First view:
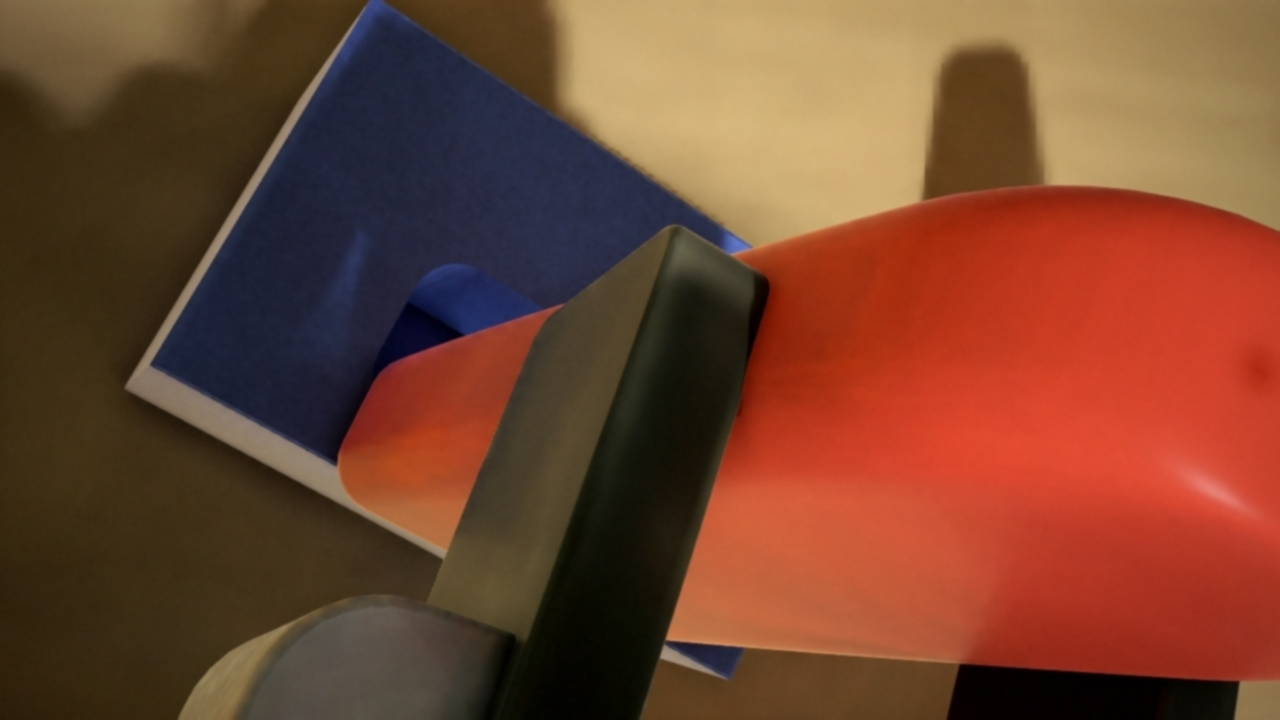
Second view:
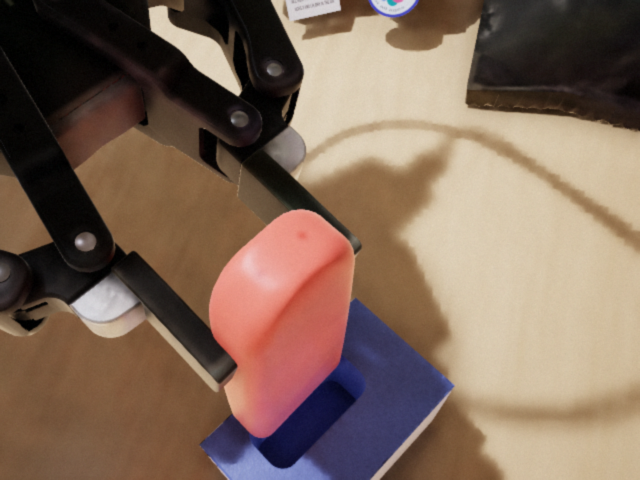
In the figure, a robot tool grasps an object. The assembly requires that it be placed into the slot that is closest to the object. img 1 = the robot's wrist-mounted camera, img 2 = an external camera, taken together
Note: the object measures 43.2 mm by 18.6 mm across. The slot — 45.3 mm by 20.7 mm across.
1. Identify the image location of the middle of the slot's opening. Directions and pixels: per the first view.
(559, 415)
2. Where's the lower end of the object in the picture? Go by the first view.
(520, 499)
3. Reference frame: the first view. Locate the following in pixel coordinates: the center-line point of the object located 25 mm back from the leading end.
(608, 490)
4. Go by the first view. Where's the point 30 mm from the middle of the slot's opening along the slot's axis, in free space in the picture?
(658, 407)
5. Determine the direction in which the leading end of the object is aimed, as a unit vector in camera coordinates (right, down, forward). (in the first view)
[-0.43, 0.12, 0.89]
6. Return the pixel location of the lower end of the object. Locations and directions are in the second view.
(287, 381)
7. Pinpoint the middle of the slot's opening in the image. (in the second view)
(308, 407)
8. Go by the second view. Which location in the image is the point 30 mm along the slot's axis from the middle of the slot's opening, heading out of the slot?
(307, 382)
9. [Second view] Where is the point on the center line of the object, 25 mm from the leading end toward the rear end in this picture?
(286, 363)
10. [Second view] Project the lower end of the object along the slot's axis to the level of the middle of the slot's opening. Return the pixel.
(287, 384)
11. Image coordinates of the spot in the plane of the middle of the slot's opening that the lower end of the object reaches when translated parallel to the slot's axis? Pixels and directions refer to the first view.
(511, 498)
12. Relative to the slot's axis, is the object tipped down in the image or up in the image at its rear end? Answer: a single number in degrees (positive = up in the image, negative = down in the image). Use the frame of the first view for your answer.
3
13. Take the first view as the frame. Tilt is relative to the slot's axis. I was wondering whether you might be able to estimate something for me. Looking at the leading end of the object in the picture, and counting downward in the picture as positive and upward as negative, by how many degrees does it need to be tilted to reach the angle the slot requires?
-3°
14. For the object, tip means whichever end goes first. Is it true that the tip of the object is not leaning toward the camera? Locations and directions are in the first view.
No
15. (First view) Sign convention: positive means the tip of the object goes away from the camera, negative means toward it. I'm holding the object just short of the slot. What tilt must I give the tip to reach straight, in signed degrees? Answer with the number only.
3
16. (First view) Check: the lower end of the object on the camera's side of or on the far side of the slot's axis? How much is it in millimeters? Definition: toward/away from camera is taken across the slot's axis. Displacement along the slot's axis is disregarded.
6.0 mm to the camera's side
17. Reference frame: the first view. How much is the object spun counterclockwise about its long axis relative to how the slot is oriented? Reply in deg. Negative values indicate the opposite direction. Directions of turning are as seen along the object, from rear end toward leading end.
1
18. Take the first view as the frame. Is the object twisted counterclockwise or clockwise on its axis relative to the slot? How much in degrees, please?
1 degree counterclockwise
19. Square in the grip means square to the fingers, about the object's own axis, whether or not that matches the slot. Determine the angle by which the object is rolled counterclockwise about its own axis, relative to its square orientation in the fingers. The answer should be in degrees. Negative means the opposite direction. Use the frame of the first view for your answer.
0
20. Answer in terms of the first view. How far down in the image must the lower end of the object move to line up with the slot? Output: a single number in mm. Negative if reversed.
-9.8
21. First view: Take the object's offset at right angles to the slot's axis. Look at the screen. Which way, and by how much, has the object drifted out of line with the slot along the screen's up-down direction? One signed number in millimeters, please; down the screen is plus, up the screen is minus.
+9.8 mm
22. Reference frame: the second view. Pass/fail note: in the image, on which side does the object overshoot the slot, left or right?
Left
